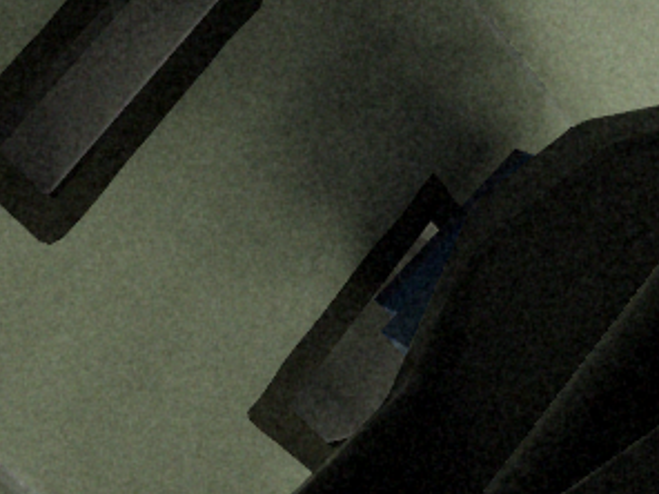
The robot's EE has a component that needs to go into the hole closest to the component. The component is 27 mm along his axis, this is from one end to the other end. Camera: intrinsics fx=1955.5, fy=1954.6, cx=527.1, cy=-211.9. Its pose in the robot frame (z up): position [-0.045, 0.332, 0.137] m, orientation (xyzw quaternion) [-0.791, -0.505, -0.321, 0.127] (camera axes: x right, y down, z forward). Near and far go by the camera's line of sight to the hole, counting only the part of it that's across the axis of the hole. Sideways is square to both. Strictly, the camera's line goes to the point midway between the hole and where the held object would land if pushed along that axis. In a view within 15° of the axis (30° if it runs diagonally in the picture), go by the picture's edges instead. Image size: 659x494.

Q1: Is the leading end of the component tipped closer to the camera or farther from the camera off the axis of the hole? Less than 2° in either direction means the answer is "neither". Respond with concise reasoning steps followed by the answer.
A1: If it were straight, the component would be seen about 43° from end-on
It's seen about 24° from end-on
Its back end leans 43 - 24 = 19° closer to the camera, so its leading end points farther from the camera
=> Farther
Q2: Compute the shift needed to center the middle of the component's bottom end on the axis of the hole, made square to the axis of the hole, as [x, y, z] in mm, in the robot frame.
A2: [5.1, -7.5, 0.0]
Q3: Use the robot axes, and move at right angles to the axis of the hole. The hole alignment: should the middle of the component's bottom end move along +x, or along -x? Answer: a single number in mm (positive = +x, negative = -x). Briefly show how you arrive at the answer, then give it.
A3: Move down in the image ≈ 9.1 mm, along [0.53, -0.85, 0.00]
Move farther from the camera ≈ 0.4 mm, along [0.85, 0.53, 0.00]
x: 9.1 × 0.53 + 0.4 × 0.85 = 5.2 mm
=> +5.2
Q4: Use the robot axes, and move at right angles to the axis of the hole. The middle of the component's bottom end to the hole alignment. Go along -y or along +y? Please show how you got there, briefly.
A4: Move down in the image ≈ 9.1 mm, along [0.53, -0.85, 0.00]
Move farther from the camera ≈ 0.4 mm, along [0.85, 0.53, 0.00]
y: 9.1 × -0.85 + 0.4 × 0.53 = -7.5 mm
=> -y
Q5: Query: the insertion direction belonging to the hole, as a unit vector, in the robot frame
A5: [0.00, 0.00, -1.00]
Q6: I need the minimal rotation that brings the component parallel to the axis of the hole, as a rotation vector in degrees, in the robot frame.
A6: [-10, 16, 0]
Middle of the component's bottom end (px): (477, 257)
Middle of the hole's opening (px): (394, 344)
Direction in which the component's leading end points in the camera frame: [-0.39, 0.05, 0.92]
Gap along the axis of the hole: 4.5 mm
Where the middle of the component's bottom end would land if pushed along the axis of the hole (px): (444, 241)
